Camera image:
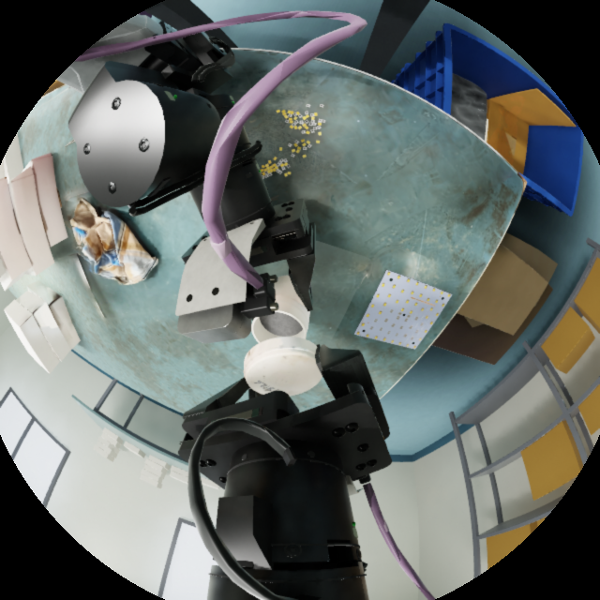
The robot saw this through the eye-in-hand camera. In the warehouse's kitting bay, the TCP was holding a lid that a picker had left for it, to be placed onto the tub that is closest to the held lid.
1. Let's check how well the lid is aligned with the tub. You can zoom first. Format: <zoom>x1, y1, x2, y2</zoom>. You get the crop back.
<zoom>220, 250, 370, 400</zoom>
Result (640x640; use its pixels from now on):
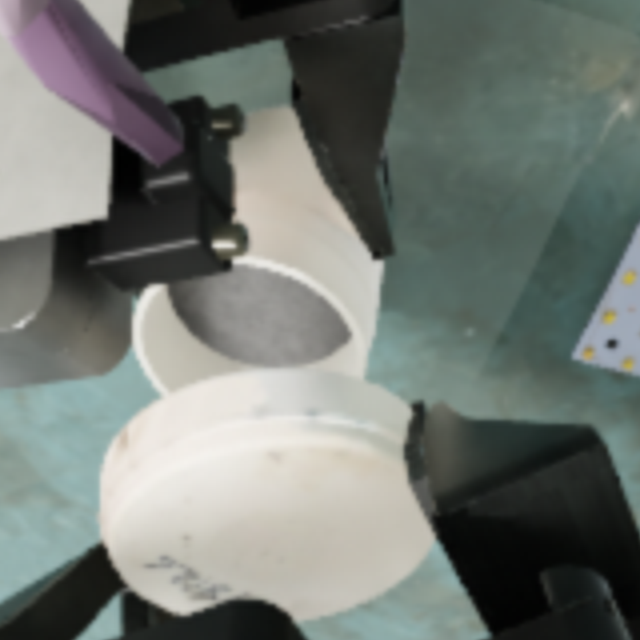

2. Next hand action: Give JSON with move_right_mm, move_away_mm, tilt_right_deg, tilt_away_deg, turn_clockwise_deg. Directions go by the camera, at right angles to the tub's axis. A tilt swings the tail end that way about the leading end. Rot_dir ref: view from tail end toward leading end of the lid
{"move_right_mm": -10.4, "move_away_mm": 6.6, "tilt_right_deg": -16, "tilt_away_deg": 0, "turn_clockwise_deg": 0}
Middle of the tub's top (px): (247, 353)
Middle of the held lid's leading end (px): (268, 478)
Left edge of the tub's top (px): (132, 322)
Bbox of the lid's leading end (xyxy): [101, 363, 431, 567]
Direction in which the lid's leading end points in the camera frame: [-0.15, -0.60, 0.79]
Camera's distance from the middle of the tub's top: 21.6 cm
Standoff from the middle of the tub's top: 39 mm
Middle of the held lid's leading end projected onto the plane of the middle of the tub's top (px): (298, 343)
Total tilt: 15.6°
